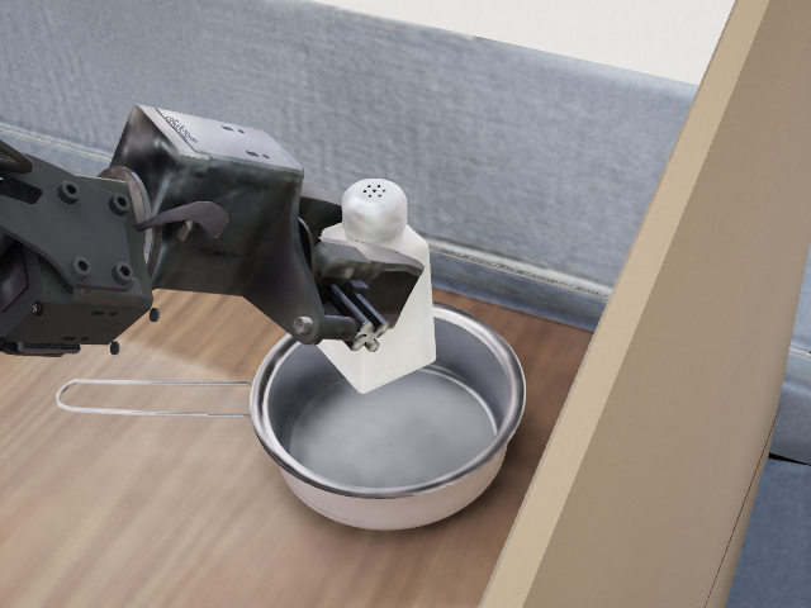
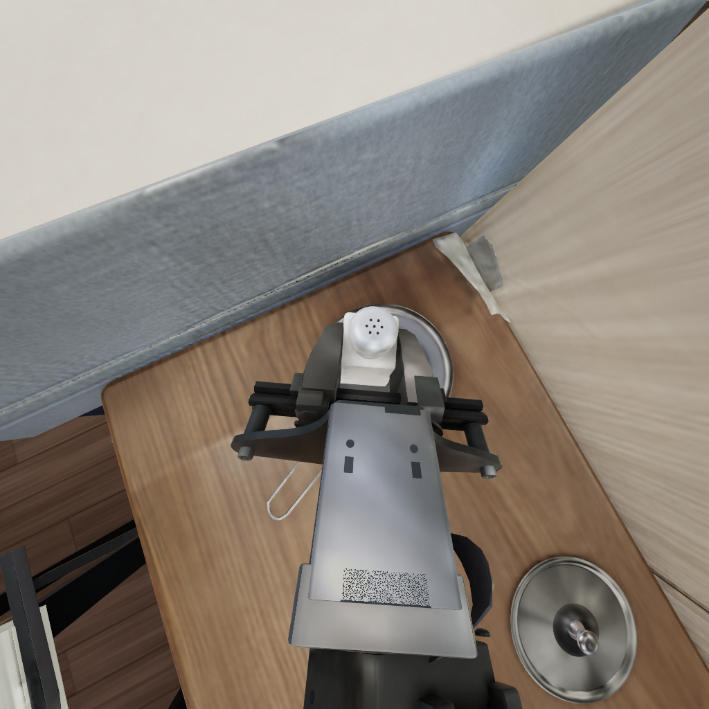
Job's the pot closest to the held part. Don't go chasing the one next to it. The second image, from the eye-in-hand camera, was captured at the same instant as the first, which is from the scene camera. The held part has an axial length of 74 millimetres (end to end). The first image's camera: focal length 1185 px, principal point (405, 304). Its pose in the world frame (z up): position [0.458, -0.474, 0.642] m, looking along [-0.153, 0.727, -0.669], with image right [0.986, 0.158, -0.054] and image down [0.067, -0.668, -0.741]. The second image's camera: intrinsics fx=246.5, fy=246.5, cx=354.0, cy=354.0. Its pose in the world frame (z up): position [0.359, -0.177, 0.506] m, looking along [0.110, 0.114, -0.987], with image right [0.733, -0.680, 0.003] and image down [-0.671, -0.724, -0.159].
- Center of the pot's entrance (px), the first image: (387, 388)
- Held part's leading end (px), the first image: (375, 353)
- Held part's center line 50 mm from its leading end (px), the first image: (374, 247)
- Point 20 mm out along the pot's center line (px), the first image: (383, 349)
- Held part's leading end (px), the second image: (363, 361)
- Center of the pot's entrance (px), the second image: (383, 369)
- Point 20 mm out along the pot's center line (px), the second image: (387, 366)
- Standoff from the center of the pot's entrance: 3.7 mm
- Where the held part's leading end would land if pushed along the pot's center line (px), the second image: (363, 362)
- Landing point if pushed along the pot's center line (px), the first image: (375, 359)
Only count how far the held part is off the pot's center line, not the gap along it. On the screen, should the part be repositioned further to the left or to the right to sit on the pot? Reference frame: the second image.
It should be repositioned further to the right.
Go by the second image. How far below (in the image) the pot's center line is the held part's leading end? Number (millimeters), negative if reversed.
-5.8
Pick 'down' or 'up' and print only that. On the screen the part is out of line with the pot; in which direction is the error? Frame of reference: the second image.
up
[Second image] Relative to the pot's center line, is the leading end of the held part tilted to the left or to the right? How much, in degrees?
Left, 1°
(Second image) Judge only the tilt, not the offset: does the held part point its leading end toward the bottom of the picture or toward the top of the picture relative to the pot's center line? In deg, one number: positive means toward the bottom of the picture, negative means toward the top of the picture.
4
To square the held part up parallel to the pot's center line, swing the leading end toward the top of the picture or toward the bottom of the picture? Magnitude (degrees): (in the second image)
Up, 4°
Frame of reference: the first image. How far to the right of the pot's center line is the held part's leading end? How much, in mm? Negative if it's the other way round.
-3.2
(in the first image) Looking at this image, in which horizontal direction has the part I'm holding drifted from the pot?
To the left.
